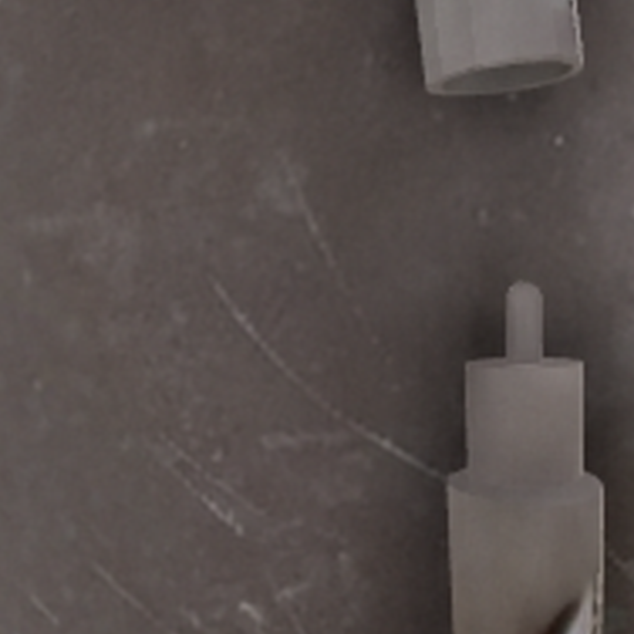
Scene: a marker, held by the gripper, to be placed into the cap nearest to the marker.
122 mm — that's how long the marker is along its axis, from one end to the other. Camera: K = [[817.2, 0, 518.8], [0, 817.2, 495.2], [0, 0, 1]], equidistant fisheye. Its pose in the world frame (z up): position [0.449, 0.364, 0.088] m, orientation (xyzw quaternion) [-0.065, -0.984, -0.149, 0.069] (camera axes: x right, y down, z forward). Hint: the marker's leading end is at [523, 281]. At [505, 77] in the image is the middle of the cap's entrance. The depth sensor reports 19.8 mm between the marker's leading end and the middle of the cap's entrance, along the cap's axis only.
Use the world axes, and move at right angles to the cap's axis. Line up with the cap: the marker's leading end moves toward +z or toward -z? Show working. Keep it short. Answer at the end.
Move to the right ≈ 0.4 mm, along [-0.99, 0.00, 0.16]
Move further from the camera ≈ 2.9 mm, along [-0.16, -0.01, -0.99]
z: 0.4 × 0.16 + 2.9 × -0.99 = -2.8 mm
Answer: -z

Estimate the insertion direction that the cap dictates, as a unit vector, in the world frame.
[0.00, -1.00, 0.01]

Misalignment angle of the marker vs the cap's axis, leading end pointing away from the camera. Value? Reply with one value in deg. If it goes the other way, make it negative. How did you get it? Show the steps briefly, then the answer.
Leading end at [523, 281]
30 mm back along its center line: [526, 588]
If it were straight, that would be at [554, 579]
The difference has a component of 8.8 px nearer to the camera
At about 4.13 px/mm, that's 8.8 / 4.13 = 2.1 mm
Its back end leans asin(2.1 / 30) = 4° that way, so its leading end points further from the camera
Answer: 4

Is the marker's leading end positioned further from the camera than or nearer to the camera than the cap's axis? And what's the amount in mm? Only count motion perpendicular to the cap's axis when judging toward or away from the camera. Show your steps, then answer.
Leading end at [523, 281], cap at [505, 77]
Gap along the axis ≈ 19.8 mm
Pushed straight in, it lands at [500, 71]
Its miss has a component of 5.8 px nearer to the camera
Scale that way ≈ 2.0 px/mm
Offset = 5.8 / 2.0 = 2.9 mm
Answer: 2.9 mm nearer

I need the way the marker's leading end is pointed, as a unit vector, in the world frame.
[-0.10, -0.99, -0.04]

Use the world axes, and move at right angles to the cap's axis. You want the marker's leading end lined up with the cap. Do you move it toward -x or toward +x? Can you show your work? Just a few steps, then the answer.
Move to the right ≈ 0.4 mm, along [-0.99, 0.00, 0.16]
Move further from the camera ≈ 2.9 mm, along [-0.16, -0.01, -0.99]
x: 0.4 × -0.99 + 2.9 × -0.16 = -0.9 mm
Answer: -x

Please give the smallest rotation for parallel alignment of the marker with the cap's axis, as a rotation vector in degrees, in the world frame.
[-3, 0, 6]
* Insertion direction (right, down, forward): [-0.11, -0.94, -0.31]
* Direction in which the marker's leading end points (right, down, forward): [-0.01, -0.97, -0.25]
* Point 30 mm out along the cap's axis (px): [538, 382]
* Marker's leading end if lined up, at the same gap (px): [527, 279]
